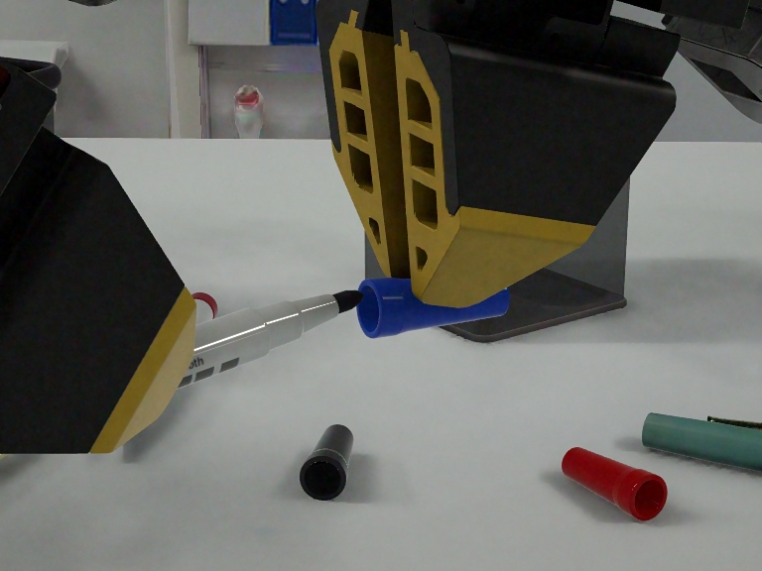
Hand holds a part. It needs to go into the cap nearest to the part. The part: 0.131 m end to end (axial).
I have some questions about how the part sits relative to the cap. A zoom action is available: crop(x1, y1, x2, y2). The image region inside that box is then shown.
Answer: crop(250, 190, 430, 370)
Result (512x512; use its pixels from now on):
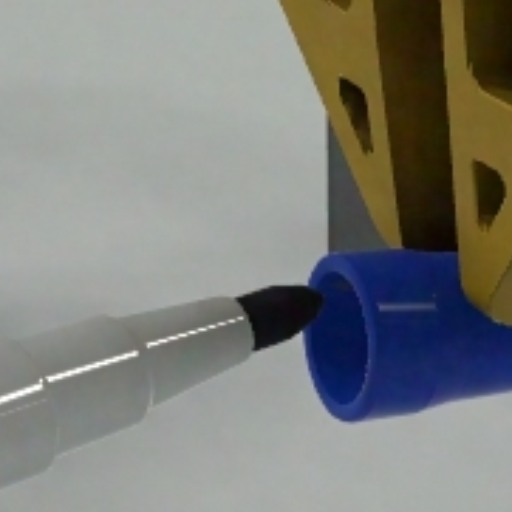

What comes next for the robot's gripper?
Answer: Tilt the part's back end 12° toward the top of the picture and 8° to the far side, pivoting on its leading end. Shift the part 0.0033 m toward the bottom of the picture and 0.0034 m to the far side. Then push it straight in.

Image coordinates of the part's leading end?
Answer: (320,298)

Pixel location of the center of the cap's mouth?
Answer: (337,338)

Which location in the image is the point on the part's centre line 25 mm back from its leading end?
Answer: (62,389)

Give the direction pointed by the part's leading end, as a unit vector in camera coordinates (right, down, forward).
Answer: [0.79, -0.28, 0.54]

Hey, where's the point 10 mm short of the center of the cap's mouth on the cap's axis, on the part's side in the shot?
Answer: (224,349)

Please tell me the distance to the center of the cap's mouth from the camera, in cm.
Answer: 39.6 cm

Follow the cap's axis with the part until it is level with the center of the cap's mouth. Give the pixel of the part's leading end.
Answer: (351,295)

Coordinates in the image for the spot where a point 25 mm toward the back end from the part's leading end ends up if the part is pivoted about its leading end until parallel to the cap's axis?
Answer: (30,327)
